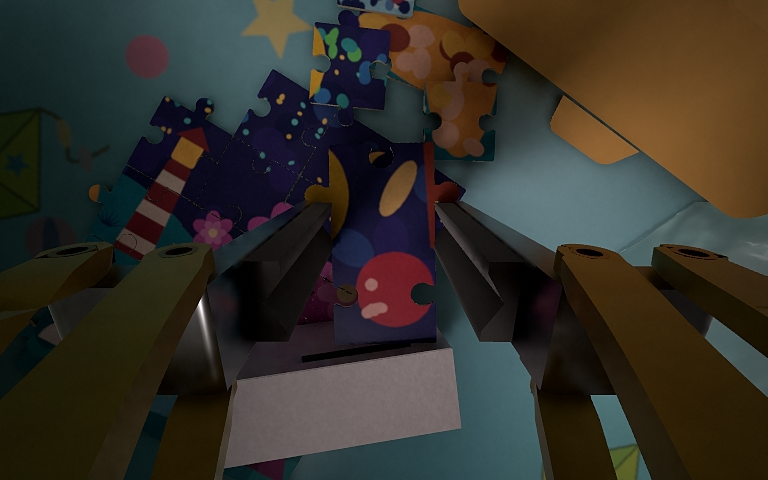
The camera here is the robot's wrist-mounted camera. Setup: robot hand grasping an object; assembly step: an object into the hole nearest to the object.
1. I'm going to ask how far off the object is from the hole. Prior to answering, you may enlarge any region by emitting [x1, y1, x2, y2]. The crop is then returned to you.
[230, 130, 540, 440]
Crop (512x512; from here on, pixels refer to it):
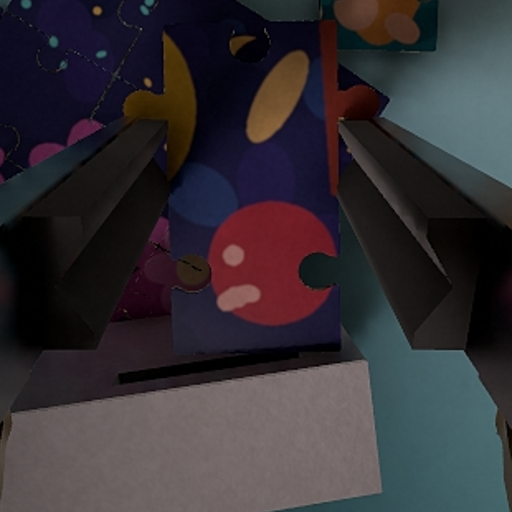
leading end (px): (256,352)
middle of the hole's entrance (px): (208,365)
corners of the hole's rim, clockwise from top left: (117,373), (298,346), (302,357), (111,385)
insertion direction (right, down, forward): [0.12, 0.99, 0.06]
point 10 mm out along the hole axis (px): (203,330)
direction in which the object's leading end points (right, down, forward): [0.02, 1.00, 0.04]
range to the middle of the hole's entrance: 14.2 cm
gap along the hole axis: 2.3 mm
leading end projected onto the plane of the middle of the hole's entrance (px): (258,360)

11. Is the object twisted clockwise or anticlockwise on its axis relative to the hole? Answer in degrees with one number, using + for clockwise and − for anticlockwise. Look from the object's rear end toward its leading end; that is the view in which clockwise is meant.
+4

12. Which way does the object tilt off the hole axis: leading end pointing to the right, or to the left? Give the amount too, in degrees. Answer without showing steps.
left, 6°

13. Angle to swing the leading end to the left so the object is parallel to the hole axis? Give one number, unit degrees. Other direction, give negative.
-6

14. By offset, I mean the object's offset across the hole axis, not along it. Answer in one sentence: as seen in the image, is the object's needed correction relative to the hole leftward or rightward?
Its needed correction is leftward.

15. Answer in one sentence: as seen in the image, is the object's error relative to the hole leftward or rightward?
Its error is rightward.

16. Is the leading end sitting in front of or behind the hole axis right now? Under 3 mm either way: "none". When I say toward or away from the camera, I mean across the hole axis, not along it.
none
